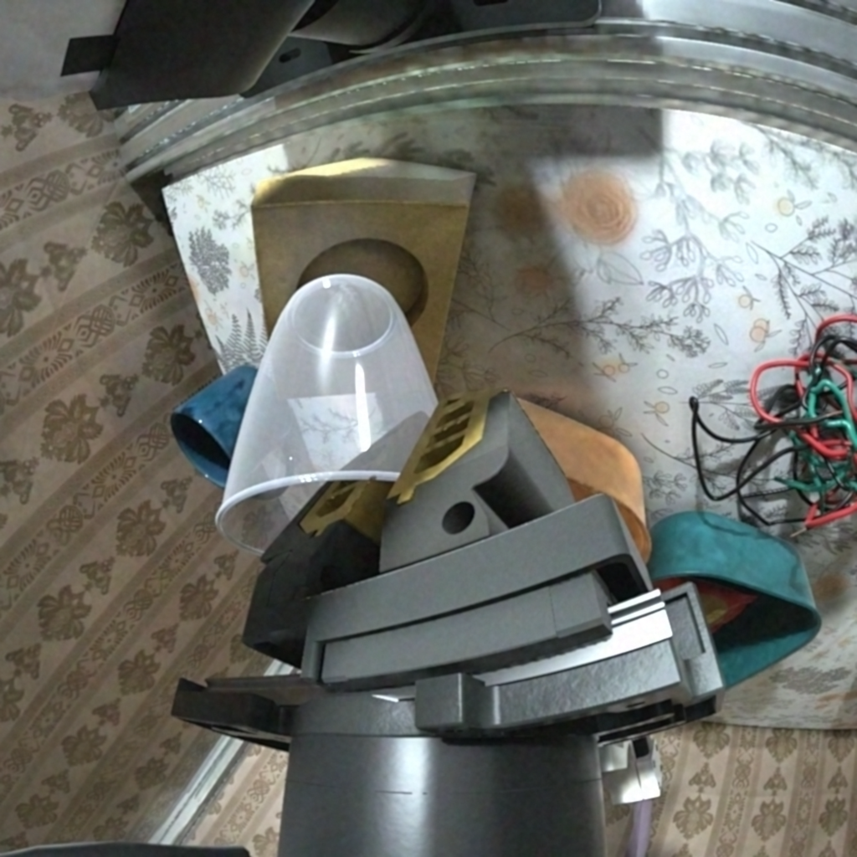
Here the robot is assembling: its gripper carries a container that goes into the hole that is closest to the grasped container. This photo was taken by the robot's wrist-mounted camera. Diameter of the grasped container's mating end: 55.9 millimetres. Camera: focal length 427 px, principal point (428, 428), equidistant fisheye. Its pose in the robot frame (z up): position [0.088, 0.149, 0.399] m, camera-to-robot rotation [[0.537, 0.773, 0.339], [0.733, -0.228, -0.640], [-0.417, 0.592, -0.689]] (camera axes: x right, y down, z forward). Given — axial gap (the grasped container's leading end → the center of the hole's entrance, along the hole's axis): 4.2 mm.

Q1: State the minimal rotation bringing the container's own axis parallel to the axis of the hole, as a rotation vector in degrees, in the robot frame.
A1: [-6, -1, 4]

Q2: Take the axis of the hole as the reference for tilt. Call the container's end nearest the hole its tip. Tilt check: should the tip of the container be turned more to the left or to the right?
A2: left

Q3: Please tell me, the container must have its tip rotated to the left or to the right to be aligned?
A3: To the left.

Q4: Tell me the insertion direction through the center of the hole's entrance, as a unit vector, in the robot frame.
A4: [-0.51, -0.35, -0.78]

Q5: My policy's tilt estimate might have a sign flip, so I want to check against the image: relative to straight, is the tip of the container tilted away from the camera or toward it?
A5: The tip is tilted toward the camera.

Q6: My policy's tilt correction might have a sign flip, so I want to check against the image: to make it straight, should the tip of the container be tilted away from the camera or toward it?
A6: The tip should be tilted away from the camera.

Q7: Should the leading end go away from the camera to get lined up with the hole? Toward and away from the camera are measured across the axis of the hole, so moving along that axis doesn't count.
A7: no

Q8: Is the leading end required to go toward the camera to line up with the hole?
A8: yes

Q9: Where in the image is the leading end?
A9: (341, 317)

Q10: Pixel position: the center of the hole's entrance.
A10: (362, 297)

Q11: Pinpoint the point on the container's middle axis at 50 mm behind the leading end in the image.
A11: (342, 412)

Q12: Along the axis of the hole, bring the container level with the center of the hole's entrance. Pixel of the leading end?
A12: (341, 312)

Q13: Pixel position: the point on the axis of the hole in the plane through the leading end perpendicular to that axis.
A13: (363, 303)

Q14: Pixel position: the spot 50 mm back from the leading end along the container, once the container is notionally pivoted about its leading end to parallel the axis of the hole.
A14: (350, 402)
